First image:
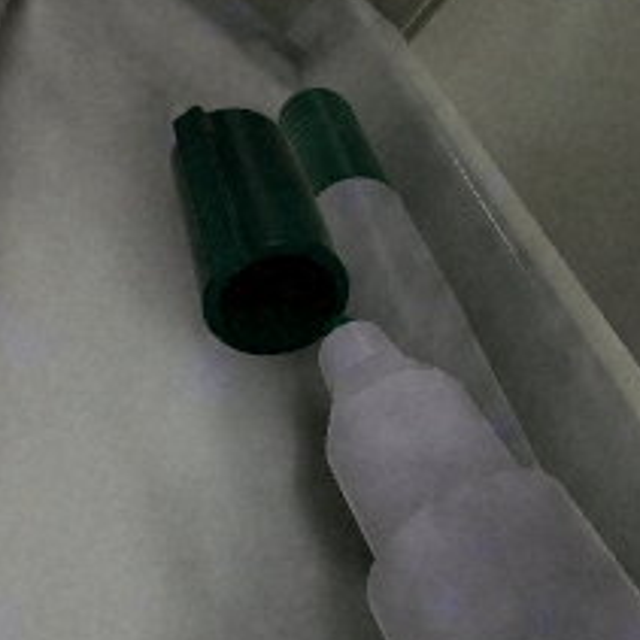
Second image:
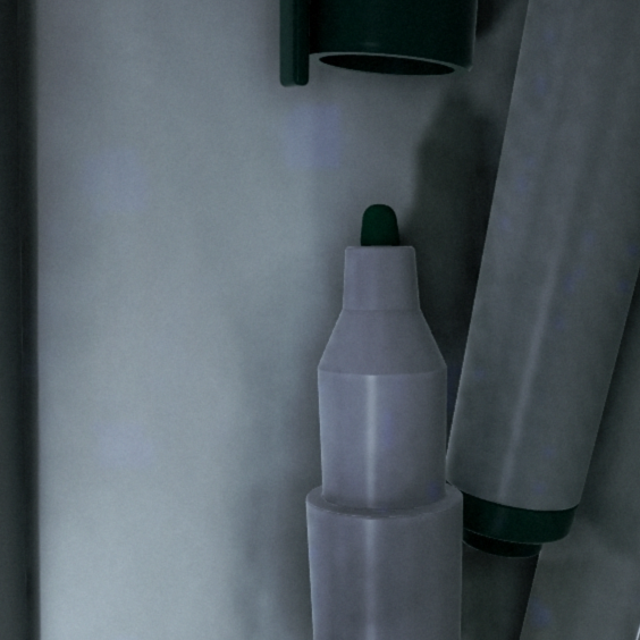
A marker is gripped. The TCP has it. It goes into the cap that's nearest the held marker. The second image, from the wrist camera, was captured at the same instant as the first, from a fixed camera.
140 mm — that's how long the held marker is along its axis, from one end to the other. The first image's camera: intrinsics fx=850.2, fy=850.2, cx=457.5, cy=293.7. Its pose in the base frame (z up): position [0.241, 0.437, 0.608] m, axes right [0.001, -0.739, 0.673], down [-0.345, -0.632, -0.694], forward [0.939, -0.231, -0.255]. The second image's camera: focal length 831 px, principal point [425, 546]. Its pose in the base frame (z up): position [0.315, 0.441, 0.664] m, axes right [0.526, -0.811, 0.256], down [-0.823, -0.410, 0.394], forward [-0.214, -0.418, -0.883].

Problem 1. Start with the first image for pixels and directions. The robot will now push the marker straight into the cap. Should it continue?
Not yet. Swing the marker's tail end 6 degrees to the left, pivoting on its leading end. Move the marker 5.0 mm to the left and 5.9 mm further from the camera. Then push it straight in.
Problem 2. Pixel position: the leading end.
[336, 324]
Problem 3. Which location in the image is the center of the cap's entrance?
[279, 302]
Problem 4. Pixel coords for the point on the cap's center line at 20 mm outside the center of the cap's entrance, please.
[320, 425]
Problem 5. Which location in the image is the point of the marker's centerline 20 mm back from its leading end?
[416, 459]
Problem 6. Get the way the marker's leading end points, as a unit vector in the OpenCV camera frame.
[-0.45, -0.56, 0.70]
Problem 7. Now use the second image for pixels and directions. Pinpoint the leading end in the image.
[379, 204]
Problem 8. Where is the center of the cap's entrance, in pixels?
[387, 65]
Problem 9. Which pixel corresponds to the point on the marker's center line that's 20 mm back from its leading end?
[382, 404]
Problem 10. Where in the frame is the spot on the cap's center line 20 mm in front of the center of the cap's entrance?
[378, 270]
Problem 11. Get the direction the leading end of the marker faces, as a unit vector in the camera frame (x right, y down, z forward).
[0.00, -0.95, -0.32]
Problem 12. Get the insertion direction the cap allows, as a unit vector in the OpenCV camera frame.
[0.07, -0.91, -0.40]
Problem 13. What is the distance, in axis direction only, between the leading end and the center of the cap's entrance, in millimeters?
13.0 mm
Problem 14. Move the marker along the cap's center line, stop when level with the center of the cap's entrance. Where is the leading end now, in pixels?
[385, 54]
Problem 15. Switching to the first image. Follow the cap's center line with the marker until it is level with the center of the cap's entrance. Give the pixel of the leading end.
[308, 251]
